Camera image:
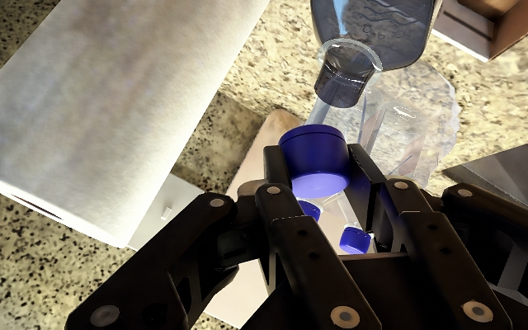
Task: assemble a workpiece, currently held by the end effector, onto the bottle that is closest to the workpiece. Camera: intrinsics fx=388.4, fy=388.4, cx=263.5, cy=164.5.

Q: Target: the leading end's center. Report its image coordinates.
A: [310, 141]
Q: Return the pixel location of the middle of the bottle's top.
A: [336, 93]
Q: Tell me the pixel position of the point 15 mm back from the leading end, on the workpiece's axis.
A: [314, 172]
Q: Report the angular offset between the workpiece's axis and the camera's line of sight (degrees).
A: 60
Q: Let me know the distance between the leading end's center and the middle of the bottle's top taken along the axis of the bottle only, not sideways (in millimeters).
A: 32
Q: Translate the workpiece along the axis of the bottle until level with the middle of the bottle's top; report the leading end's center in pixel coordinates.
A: [335, 85]
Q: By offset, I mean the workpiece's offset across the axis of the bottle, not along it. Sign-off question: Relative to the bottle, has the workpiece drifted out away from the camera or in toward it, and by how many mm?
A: In toward the camera, 6 mm
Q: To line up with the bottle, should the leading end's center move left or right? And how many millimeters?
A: 2 mm right
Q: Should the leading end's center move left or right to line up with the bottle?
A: right
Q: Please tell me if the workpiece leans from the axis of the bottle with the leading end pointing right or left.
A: left
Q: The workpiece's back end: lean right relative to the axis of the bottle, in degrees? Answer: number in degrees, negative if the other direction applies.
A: 26
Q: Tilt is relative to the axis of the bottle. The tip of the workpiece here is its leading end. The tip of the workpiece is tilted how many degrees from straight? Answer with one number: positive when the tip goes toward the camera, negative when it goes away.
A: -7°
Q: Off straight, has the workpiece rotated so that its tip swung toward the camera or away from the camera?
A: Away from the camera
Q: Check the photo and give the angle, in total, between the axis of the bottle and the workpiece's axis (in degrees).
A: 27
